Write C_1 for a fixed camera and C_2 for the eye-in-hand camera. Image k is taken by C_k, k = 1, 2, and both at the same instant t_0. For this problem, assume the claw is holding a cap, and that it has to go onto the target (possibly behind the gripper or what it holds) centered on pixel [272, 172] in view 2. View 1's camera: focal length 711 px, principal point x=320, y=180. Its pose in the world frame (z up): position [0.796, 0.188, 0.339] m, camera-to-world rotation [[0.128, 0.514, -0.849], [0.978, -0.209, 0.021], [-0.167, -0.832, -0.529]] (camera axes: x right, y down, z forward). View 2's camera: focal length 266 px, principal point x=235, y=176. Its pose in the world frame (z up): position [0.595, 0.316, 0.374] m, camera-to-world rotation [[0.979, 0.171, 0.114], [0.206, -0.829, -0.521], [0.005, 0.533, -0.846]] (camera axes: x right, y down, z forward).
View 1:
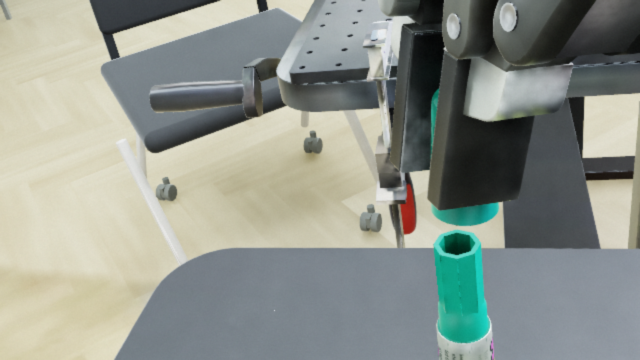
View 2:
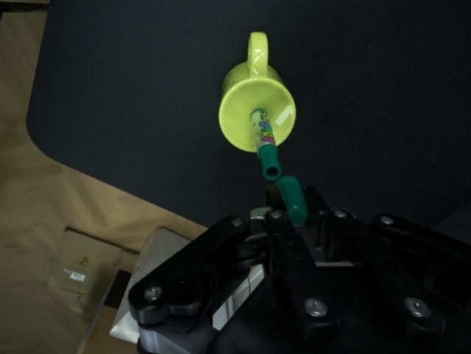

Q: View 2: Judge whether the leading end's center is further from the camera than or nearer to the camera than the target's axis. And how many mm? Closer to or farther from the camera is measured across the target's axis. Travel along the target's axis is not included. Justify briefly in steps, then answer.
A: View 2: leading end at x=286, y=187, target at x=272, y=172
View 1: leading end at x=464, y=207, target at x=456, y=243
Let g be the gap along the axis, d the offset away from view 2's camera, and s the offset to the right in view 2
s ≈ 6.9 mm
In view 2 it looks 11.4 mm out along the axis: 0.53 g + 0.85 d - 0.03 s = 11.4
In view 1 it looks 9.0 mm out along the axis: 0.78 g - 0.42 d - 0.46 s = 9.0
Solving: g = 17.2 mm, d = 2.9 mm
Answer: Further, 2.9 mm

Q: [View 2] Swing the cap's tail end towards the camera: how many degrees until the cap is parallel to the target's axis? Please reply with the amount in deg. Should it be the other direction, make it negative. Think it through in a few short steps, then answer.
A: If it were straight, the cap would be seen about 36° from end-on
It's seen about 32° from end-on
Its tail end leans 36 - 32 = 4° nearer to the camera, so its leading end points further from the camera
Answer: -4

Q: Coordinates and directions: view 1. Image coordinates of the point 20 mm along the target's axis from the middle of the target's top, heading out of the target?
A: x=451, y=184

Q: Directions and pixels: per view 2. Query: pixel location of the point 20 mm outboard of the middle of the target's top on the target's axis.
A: x=276, y=188

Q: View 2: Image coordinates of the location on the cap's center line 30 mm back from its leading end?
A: x=294, y=214

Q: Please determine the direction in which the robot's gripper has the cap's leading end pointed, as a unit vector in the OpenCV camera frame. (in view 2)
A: [0.02, -0.47, 0.88]

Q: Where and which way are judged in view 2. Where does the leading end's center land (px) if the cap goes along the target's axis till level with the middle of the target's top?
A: x=282, y=173

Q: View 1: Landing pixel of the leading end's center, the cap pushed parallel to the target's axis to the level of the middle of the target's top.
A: x=467, y=259
